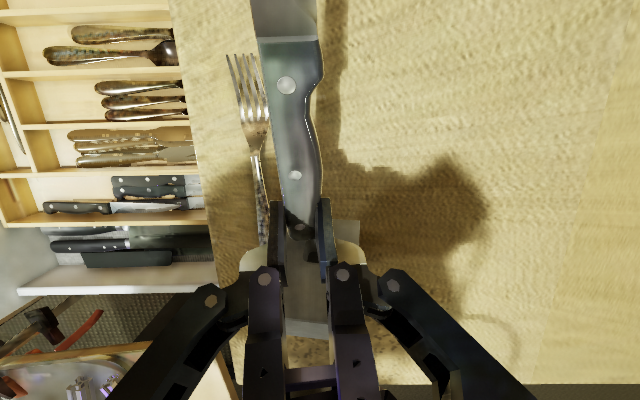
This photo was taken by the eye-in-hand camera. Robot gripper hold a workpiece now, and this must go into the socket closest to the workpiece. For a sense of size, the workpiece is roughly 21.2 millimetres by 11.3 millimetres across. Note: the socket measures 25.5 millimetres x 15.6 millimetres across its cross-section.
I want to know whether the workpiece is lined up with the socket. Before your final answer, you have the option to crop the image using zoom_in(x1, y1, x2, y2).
zoom_in(220, 130, 380, 290)
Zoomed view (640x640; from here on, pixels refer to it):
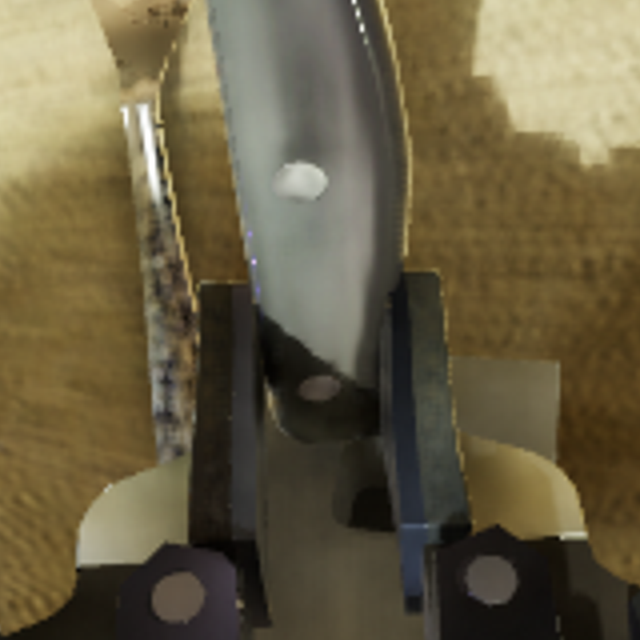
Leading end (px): [346, 416]
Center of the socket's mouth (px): [420, 485]
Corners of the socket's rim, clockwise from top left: [344, 434], [509, 445], [502, 541], [327, 527]
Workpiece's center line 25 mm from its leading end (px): [338, 314]
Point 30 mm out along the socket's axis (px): [405, 373]
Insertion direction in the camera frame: [0.08, 0.63, 0.78]
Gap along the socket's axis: 4.6 mm
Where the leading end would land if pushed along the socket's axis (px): [349, 431]
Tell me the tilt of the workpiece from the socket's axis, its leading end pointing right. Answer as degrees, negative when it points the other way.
-4
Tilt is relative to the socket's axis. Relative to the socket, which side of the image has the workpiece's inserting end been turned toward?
Left
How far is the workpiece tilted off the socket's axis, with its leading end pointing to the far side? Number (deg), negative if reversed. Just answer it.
0
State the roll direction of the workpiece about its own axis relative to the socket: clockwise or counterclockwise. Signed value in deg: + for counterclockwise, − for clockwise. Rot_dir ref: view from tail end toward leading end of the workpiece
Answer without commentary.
+15
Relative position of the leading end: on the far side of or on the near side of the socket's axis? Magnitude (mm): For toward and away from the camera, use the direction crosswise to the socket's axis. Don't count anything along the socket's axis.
Far side, 11.3 mm
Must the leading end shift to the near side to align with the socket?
Yes
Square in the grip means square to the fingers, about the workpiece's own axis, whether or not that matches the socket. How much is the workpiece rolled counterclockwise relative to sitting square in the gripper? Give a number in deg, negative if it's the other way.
+2
